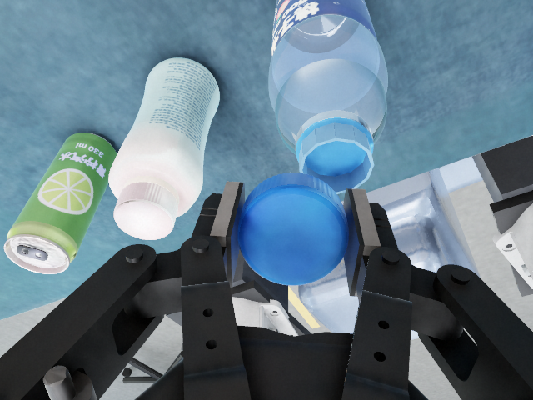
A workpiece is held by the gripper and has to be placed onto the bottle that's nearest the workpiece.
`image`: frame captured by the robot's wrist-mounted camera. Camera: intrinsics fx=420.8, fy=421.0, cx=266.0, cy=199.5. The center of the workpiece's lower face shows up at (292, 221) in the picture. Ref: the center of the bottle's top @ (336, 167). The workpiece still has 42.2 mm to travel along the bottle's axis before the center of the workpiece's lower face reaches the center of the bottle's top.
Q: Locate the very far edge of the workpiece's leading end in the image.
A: (297, 267)
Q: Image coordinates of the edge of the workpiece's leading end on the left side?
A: (241, 225)
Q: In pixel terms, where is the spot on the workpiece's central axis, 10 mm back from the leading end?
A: (292, 233)
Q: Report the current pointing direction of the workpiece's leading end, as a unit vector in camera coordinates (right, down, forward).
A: [0.06, -0.36, 0.93]
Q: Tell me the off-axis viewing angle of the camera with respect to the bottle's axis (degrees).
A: 41
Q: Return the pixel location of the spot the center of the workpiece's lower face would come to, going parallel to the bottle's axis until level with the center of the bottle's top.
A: (292, 152)
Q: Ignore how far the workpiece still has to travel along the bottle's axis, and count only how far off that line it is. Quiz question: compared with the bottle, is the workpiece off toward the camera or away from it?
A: Toward it
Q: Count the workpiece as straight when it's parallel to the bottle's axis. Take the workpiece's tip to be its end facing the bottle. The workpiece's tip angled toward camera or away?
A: away
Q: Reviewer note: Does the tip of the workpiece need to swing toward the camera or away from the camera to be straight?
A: The tip needs to swing 24° toward the camera.
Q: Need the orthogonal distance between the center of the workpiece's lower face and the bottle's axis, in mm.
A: 22.6
